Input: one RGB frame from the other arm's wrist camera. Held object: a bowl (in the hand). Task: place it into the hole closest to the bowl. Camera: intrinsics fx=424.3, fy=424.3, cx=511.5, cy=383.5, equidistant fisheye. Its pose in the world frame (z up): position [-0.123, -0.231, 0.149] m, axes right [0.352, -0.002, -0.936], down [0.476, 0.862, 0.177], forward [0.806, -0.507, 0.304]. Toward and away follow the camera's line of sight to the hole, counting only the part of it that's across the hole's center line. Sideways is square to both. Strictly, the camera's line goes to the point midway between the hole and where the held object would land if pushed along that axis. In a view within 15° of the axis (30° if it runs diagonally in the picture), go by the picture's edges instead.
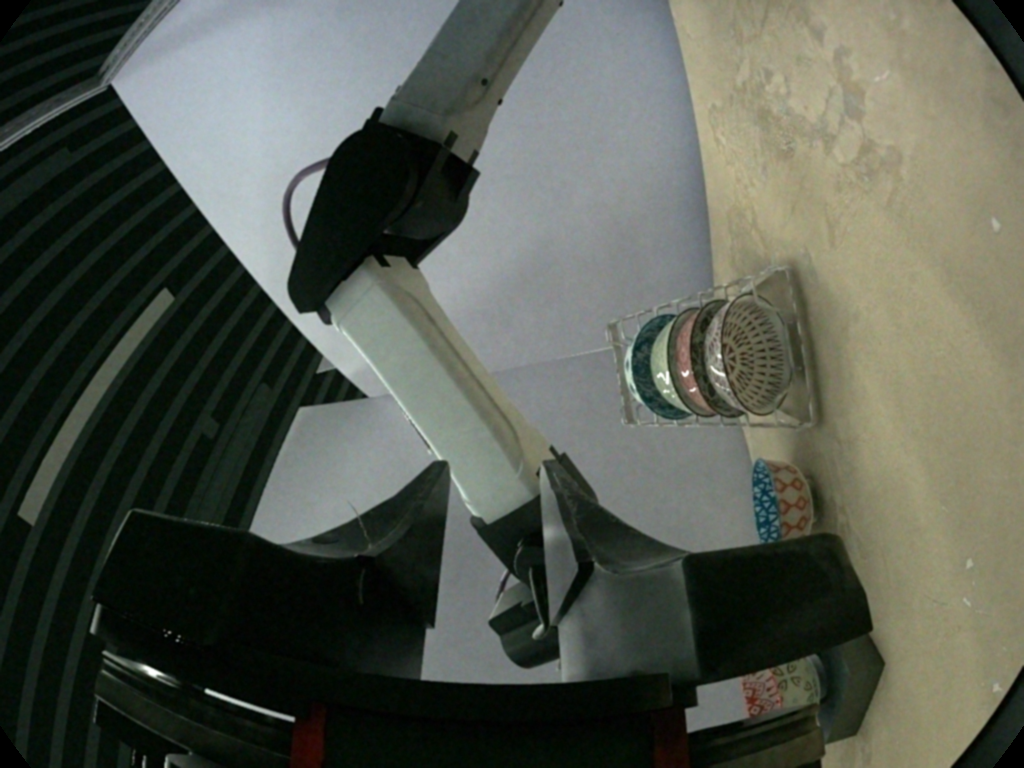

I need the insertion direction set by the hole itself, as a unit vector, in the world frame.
[0.00, 0.00, -1.00]
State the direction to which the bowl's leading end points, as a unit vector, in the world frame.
[0.12, -0.15, -0.98]
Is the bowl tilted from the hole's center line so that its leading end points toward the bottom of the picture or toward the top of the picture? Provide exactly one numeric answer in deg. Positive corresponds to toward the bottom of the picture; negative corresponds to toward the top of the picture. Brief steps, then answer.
Leading end at (816, 674)
50 mm back along its center line: (767, 695)
If it were straight, that would be at (765, 686)
The difference has a component of 8.8 px toward the bottom of the picture
At about 1.02 px/mm, that's 8.8 / 1.02 = 8.6 mm
Its back end leans asin(8.6 / 50) = 10° that way, so its leading end points toward the top of the picture
Answer: -10
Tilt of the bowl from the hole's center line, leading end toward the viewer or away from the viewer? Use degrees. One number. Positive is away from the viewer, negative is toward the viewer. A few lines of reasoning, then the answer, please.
If it were straight, the bowl would be seen about 73° from end-on
It's seen about 68° from end-on
Its back end leans 73 - 68 = 5° toward the viewer, so its leading end points away from the viewer
Answer: 5
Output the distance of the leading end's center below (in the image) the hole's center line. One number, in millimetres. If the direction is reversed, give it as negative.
-0.9
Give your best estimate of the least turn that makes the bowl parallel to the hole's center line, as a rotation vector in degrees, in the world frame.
[9, 7, 0]
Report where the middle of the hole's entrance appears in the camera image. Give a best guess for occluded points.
(819, 675)
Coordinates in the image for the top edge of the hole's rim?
(815, 645)
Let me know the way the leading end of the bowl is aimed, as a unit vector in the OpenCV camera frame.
[0.96, -0.25, -0.13]
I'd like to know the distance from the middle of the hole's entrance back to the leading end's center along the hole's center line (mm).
4.7
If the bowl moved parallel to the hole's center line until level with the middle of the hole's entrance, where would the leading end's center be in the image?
(820, 673)
